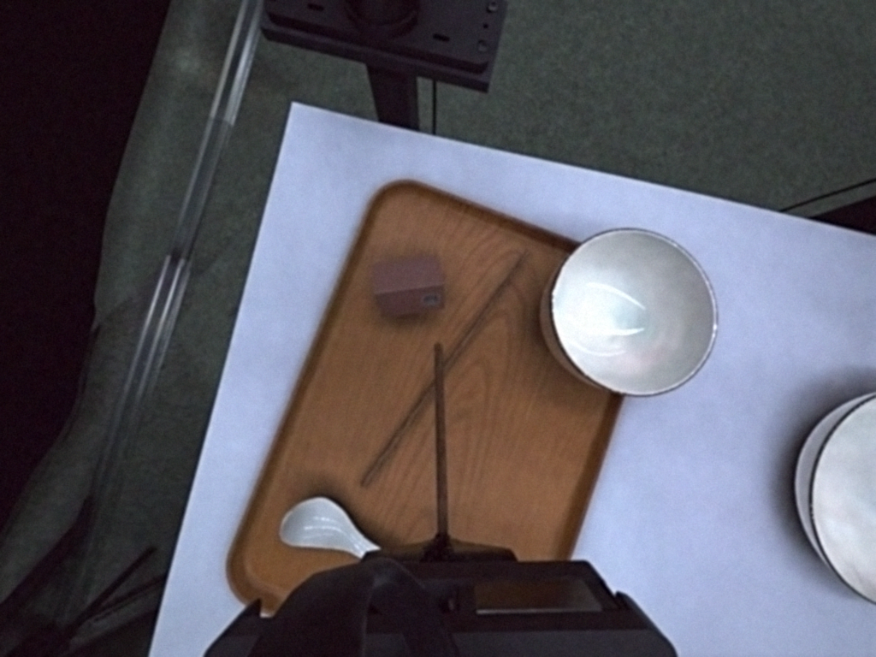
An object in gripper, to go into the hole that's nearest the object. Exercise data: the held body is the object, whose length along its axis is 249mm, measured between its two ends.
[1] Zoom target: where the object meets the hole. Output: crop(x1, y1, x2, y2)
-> crop(360, 280, 490, 410)
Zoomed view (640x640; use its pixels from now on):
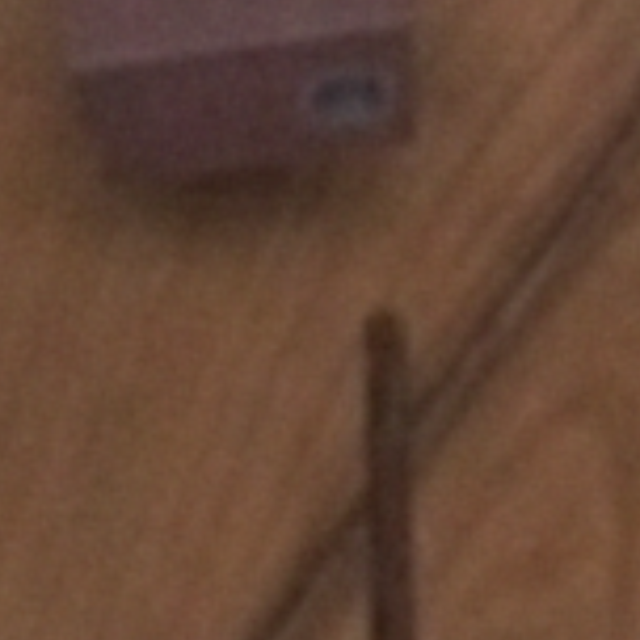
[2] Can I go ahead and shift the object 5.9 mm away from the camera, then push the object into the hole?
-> No. That move goes the wrong way. Tilt the object's tail end 8 deg right and 3 deg away from the camera, pivoting on its leading end. Shift the object 5.9 mm toward the camera. Then push it straight in.
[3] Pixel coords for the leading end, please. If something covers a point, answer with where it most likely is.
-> [384, 320]
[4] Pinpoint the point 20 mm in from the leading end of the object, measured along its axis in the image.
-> [387, 449]
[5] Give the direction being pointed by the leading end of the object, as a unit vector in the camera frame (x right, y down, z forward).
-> [-0.02, -0.85, 0.53]
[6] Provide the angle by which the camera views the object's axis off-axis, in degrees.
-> 61
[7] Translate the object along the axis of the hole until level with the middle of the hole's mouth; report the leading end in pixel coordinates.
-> [348, 120]
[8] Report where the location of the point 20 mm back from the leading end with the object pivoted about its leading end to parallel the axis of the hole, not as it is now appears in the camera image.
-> [407, 449]
